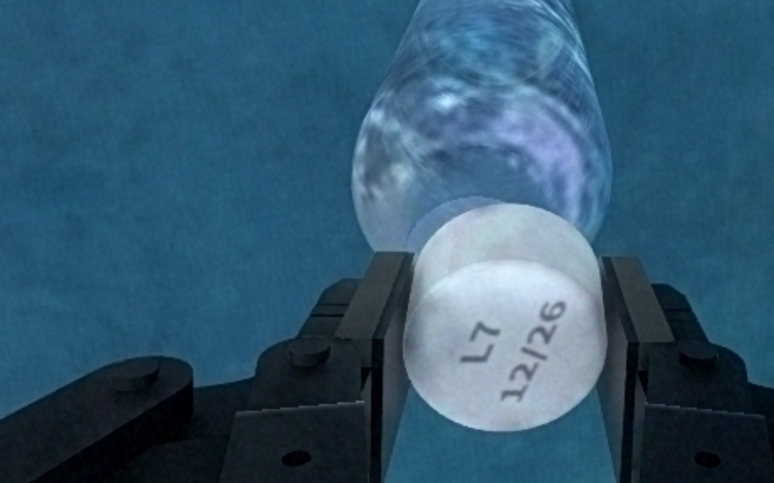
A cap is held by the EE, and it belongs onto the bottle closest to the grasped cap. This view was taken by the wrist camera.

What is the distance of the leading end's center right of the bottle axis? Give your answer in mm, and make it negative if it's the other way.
5.6
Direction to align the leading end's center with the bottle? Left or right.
Left
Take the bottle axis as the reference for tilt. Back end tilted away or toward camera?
away
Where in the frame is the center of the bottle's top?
(476, 263)
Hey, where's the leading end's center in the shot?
(507, 285)
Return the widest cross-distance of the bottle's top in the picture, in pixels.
146
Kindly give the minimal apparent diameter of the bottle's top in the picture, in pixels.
127
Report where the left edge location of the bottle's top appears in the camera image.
(402, 262)
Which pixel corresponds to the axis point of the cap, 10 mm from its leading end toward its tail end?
(506, 321)
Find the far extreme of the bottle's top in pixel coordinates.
(474, 327)
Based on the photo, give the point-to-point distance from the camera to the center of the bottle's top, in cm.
16.1 cm
